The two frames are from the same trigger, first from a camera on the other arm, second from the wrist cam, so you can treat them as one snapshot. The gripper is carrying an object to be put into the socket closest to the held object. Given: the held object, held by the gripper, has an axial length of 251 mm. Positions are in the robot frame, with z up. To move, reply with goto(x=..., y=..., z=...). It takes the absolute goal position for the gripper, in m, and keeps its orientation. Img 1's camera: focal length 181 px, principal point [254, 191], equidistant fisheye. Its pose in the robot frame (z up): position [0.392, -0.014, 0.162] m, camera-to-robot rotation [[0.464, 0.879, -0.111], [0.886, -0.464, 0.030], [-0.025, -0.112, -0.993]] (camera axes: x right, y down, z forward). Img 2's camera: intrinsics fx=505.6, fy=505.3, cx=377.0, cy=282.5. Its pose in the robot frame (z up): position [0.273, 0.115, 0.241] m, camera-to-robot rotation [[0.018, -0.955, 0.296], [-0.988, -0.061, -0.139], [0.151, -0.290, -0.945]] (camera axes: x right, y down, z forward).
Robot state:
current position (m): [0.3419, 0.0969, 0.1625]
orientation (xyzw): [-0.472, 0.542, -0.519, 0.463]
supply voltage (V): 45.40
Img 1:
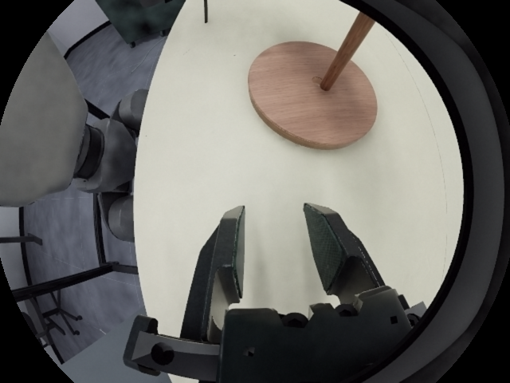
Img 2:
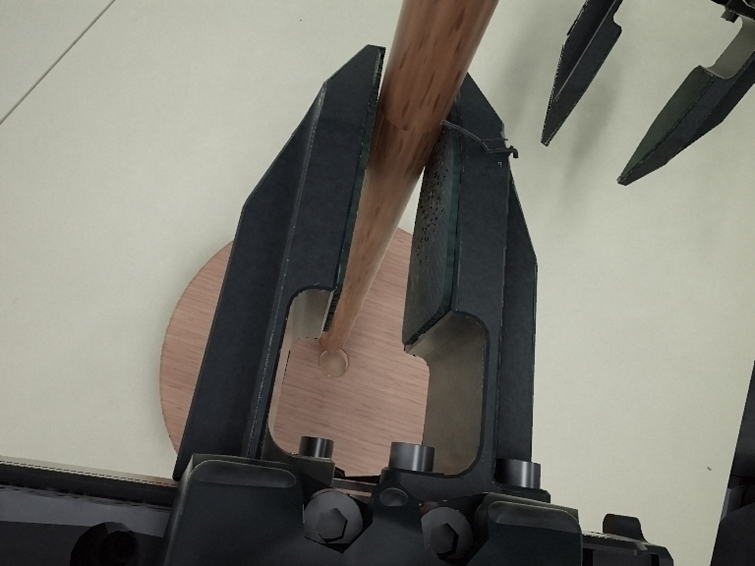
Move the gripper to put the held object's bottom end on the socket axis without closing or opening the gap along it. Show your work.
Now at [0.3419, 0.0969, 0.1625]
Move by [-0.0096, -0.0013, 0.0000]
x: 0.3419 - 0.0096 = 0.3323
y: 0.0969 - 0.0013 = 0.0956
z: 0.1625 + 0.0000 = 0.1625
Answer: goto(x=0.3323, y=0.0956, z=0.1625)
